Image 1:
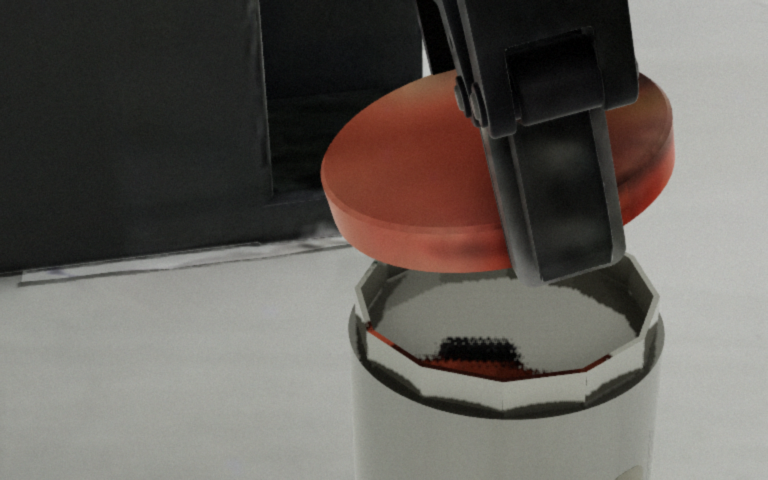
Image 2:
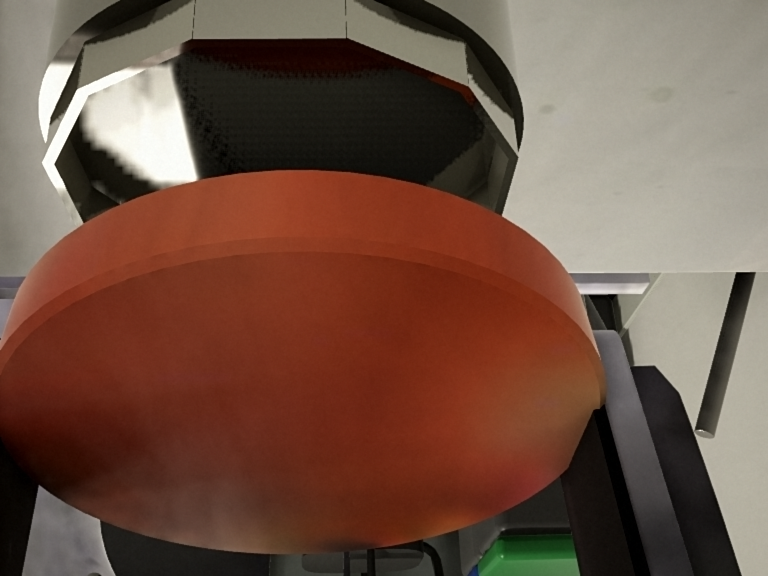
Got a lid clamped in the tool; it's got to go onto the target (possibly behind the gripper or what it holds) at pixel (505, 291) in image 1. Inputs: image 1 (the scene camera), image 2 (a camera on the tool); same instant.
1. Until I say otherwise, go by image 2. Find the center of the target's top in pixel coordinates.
(287, 195)
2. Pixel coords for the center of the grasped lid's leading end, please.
(305, 372)
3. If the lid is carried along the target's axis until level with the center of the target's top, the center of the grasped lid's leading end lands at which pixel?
(306, 191)
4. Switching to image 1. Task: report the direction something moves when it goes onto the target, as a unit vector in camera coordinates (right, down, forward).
[0.03, 0.86, 0.50]
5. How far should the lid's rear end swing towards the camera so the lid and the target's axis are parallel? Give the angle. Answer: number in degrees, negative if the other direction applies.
-2
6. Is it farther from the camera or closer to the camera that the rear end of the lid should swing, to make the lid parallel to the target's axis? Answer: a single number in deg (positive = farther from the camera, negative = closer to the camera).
2
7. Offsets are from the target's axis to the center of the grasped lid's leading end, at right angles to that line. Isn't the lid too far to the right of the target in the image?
No
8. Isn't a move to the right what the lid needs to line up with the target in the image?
Yes
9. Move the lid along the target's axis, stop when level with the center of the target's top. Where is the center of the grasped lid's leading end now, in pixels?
(498, 285)
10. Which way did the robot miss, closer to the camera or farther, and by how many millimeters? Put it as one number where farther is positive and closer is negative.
+2.5 mm
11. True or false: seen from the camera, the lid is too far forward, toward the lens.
False
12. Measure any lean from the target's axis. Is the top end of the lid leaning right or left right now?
Left
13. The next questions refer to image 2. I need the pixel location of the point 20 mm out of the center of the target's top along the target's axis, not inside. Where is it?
(285, 315)
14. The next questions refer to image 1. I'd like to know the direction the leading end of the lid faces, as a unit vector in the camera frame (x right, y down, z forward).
[0.22, 0.83, 0.51]
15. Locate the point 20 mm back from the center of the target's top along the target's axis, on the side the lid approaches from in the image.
(507, 215)
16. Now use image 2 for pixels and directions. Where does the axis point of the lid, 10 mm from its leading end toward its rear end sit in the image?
(305, 437)
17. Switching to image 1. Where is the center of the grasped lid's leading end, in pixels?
(500, 174)
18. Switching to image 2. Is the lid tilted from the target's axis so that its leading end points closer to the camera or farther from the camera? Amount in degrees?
Farther, 11°
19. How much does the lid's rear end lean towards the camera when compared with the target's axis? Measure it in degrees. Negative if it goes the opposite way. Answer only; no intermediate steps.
11
